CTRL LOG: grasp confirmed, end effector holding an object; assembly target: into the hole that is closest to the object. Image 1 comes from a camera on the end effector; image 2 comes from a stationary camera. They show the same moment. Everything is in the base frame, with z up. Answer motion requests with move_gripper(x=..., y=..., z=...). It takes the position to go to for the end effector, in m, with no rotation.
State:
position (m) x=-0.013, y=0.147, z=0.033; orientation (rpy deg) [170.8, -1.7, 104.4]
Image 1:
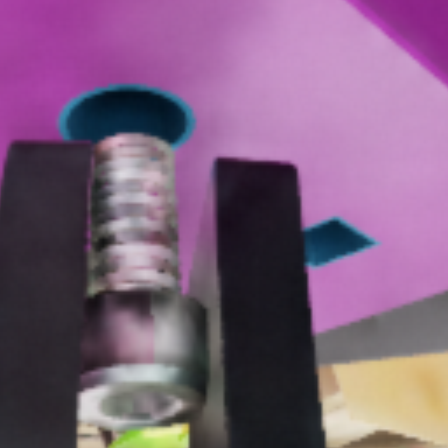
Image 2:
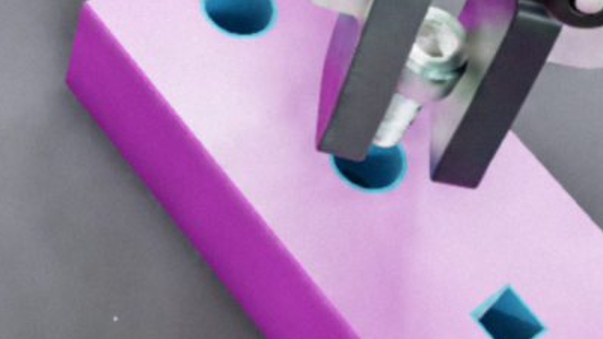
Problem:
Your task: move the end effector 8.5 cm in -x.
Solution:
move_gripper(x=-0.098, y=0.147, z=0.033)
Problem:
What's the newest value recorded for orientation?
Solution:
[170.8, -1.7, 104.4]
